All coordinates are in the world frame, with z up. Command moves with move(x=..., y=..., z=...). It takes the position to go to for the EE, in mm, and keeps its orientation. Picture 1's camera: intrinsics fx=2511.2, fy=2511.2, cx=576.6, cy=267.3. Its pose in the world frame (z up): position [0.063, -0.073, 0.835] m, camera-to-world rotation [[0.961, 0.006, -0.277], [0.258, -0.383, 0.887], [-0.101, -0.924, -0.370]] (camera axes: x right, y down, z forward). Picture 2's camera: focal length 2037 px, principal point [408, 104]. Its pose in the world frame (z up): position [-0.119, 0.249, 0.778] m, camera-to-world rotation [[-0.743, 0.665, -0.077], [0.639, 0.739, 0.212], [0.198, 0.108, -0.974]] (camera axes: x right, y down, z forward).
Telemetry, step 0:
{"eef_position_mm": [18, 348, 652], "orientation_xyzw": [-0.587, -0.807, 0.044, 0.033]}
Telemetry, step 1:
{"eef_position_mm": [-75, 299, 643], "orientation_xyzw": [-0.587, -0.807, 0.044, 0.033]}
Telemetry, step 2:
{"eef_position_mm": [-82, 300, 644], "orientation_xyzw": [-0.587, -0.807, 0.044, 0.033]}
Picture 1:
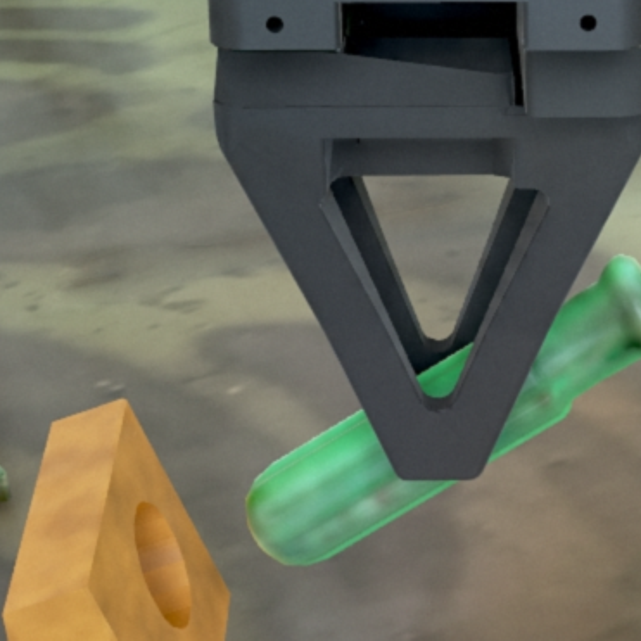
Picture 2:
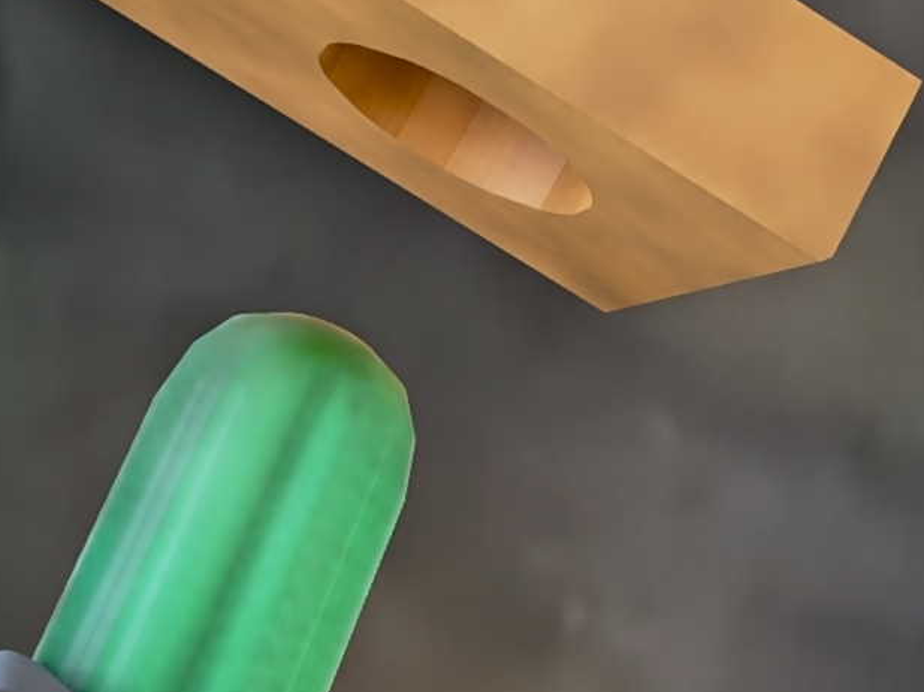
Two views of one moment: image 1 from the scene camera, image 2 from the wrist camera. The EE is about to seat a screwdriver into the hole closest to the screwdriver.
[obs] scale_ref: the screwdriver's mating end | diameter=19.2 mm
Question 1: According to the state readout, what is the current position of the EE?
[-82, 300, 644]
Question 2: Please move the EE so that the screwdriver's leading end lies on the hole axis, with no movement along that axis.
move(x=-82, y=300, z=644)
